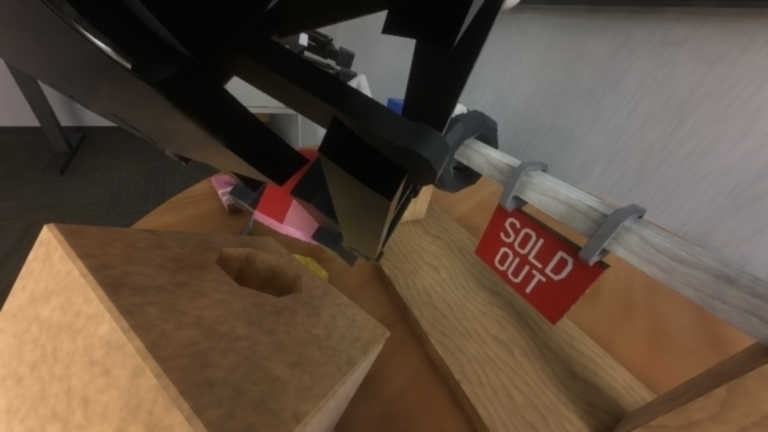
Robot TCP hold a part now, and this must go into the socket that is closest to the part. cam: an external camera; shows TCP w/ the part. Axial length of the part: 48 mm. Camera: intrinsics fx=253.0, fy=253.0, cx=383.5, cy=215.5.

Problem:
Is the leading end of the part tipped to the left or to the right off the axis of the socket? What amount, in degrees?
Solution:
Right, 5 degrees
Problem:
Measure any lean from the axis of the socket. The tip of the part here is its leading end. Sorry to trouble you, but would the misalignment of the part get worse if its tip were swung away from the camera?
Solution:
No
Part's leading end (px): (293, 229)
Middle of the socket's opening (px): (263, 269)
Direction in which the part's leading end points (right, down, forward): [-0.41, 0.91, -0.02]
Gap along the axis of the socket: 13.6 mm
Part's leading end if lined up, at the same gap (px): (287, 227)
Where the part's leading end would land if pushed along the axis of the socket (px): (270, 270)
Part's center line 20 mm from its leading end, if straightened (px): (328, 168)
